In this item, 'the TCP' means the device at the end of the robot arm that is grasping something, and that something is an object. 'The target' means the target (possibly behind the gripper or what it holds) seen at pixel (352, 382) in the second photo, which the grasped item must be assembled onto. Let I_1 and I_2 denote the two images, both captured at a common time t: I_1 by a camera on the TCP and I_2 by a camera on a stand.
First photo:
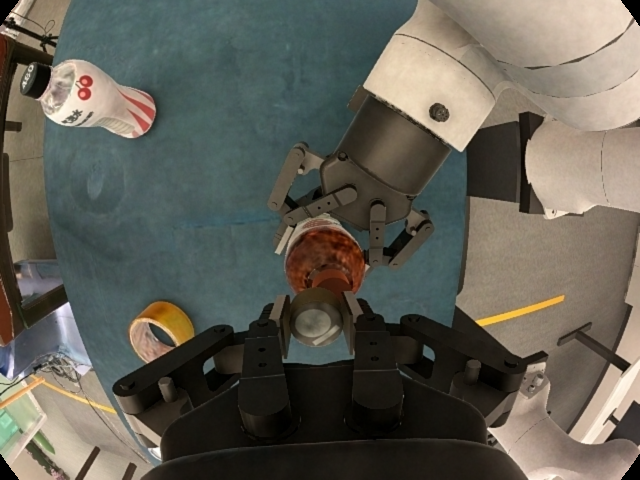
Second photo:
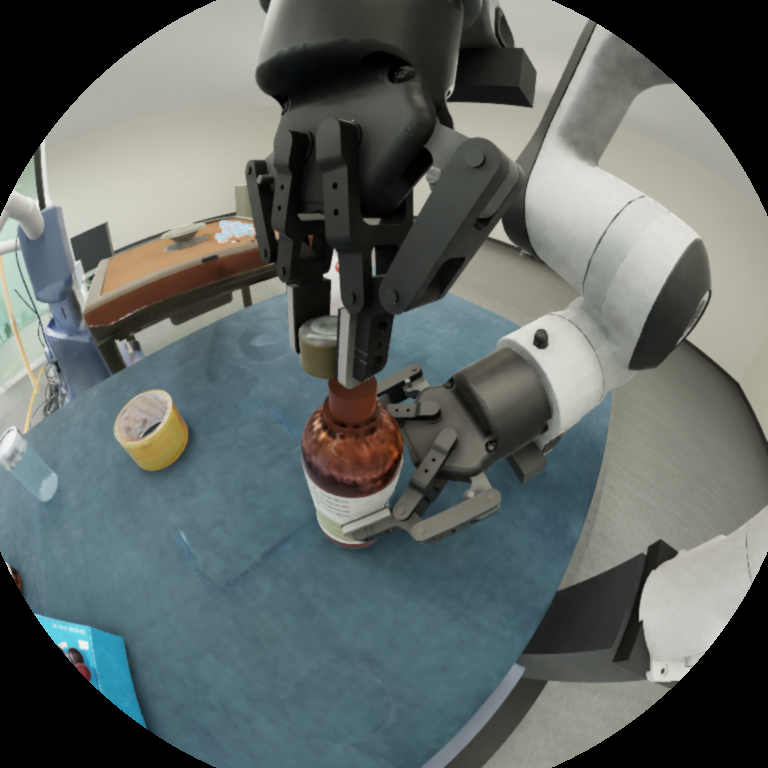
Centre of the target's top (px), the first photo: (333, 296)
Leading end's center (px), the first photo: (315, 310)
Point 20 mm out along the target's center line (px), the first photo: (337, 310)
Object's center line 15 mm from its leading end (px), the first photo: (316, 323)
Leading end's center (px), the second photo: (331, 359)
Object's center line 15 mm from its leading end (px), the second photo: (329, 333)
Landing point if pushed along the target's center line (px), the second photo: (331, 375)
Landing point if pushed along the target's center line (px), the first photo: (314, 303)
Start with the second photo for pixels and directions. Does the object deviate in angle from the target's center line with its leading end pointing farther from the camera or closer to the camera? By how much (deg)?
Closer, 2°
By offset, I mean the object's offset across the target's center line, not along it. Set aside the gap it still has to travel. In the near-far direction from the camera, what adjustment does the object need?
Move it nearer the camera.
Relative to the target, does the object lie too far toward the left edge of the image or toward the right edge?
It lies too far toward the left edge.
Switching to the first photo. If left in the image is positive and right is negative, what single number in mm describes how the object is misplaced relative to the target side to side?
+12 mm
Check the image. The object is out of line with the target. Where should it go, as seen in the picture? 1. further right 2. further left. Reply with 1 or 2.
1
